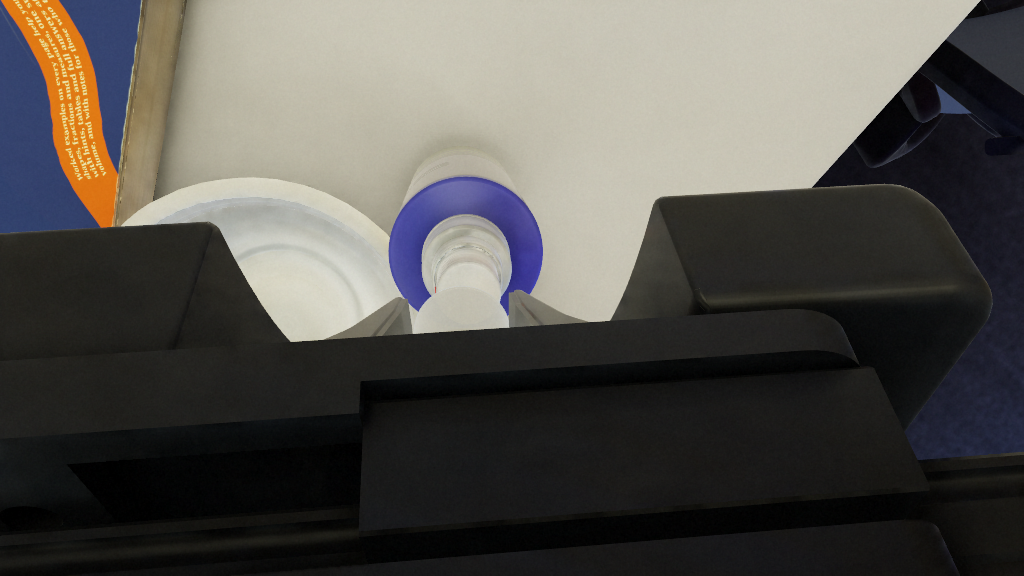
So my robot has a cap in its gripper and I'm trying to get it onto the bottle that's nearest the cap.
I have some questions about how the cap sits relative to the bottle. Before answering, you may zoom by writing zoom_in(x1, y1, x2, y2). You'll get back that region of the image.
zoom_in(380, 220, 570, 410)
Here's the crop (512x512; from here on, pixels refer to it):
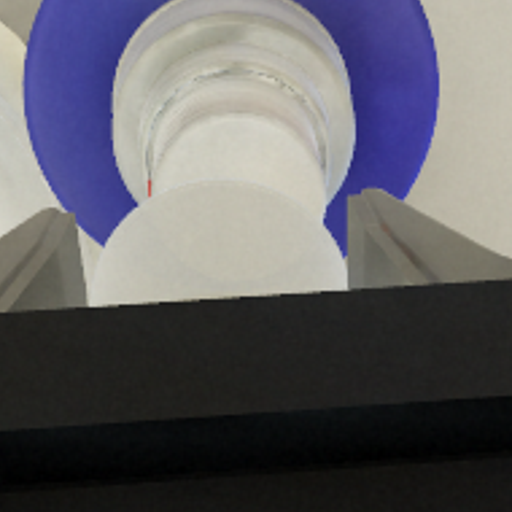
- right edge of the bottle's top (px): (327, 197)
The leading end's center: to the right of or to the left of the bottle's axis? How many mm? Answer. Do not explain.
left, 2.2 mm
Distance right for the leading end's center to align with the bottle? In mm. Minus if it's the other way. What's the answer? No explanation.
2.2
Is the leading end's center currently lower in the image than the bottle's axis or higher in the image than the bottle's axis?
lower
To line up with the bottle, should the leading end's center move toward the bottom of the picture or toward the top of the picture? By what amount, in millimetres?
up, 1.9 mm
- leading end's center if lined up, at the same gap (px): (246, 281)
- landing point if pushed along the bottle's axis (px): (216, 218)
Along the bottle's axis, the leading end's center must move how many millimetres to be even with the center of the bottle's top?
Hard to tell when looking along the axis: roughly 15 to 37 mm. A side view would settle it.
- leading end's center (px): (221, 302)
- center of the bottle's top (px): (238, 199)
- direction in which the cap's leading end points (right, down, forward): [-0.07, -0.24, 0.97]
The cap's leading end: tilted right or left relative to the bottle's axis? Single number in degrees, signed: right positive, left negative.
1
